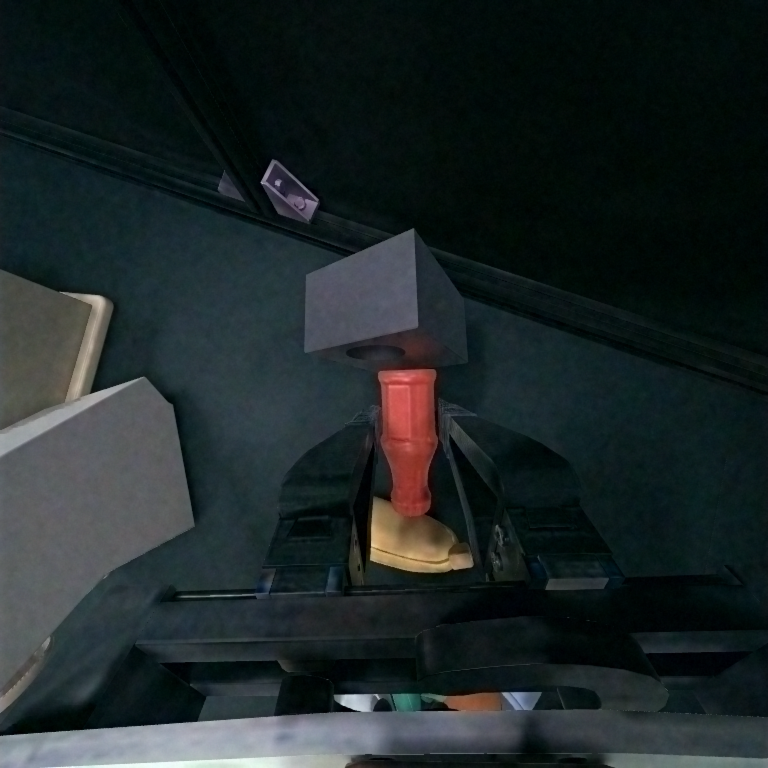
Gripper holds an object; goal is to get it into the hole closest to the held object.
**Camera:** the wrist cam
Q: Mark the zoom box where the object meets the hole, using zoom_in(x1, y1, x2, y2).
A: zoom_in(300, 330, 550, 580)
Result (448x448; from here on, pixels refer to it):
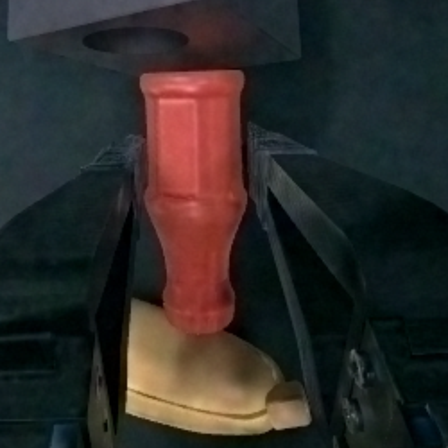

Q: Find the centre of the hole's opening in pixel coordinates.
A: [135, 42]

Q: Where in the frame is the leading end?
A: [191, 71]

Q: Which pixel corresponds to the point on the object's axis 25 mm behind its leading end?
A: [194, 155]

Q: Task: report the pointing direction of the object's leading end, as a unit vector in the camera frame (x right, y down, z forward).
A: [-0.04, -1.00, -0.05]

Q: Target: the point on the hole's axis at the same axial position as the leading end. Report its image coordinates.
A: [136, 73]

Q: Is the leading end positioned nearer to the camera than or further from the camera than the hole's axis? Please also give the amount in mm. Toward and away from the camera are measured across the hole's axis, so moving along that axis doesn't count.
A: nearer, 0.4 mm

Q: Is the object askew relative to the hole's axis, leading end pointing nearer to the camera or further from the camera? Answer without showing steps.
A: nearer

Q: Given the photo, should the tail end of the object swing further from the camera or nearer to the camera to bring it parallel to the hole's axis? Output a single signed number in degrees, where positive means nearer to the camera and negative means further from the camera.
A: 12

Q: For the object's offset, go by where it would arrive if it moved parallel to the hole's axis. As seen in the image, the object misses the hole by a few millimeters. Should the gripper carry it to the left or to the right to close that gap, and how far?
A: To the left, 16.1 mm
